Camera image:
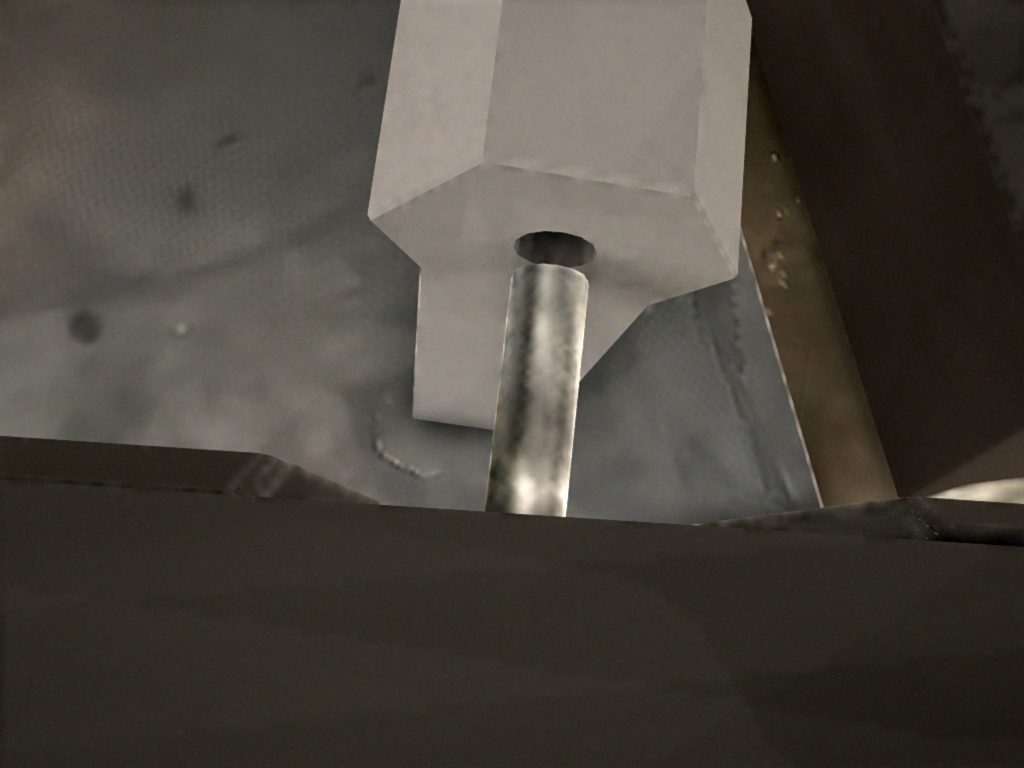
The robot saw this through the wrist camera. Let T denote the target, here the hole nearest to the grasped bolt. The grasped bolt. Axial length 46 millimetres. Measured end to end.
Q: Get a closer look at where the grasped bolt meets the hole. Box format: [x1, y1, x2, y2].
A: [390, 170, 800, 580]
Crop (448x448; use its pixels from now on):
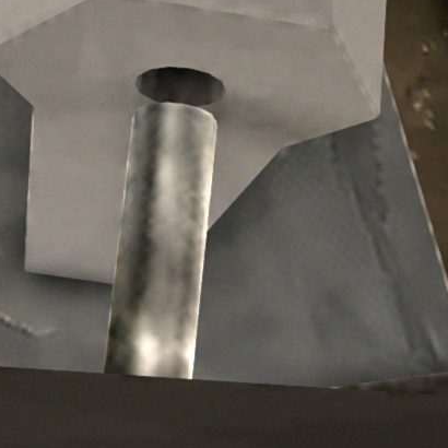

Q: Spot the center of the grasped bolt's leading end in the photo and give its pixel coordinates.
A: (175, 114)

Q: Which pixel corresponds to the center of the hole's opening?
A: (180, 87)

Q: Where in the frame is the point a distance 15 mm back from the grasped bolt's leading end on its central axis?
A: (158, 270)

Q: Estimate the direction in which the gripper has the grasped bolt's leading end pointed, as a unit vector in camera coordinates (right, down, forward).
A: [0.11, -0.96, 0.25]

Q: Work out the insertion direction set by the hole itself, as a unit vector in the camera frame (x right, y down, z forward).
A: [0.11, -0.95, 0.30]

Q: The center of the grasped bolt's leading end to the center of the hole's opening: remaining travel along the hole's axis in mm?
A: 2.5 mm

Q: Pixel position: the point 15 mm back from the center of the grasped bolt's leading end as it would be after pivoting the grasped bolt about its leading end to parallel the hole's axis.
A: (159, 268)

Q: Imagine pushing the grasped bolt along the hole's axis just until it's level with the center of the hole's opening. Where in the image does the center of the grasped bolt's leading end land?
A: (178, 90)

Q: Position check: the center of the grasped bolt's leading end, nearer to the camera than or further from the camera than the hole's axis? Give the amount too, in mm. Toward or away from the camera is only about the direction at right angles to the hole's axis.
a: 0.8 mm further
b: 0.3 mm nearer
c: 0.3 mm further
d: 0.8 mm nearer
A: a

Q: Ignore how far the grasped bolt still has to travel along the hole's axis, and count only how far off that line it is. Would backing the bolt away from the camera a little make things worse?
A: Yes

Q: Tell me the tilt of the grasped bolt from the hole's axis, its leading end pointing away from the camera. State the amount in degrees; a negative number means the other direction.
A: -3

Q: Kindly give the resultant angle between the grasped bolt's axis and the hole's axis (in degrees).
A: 3 deg
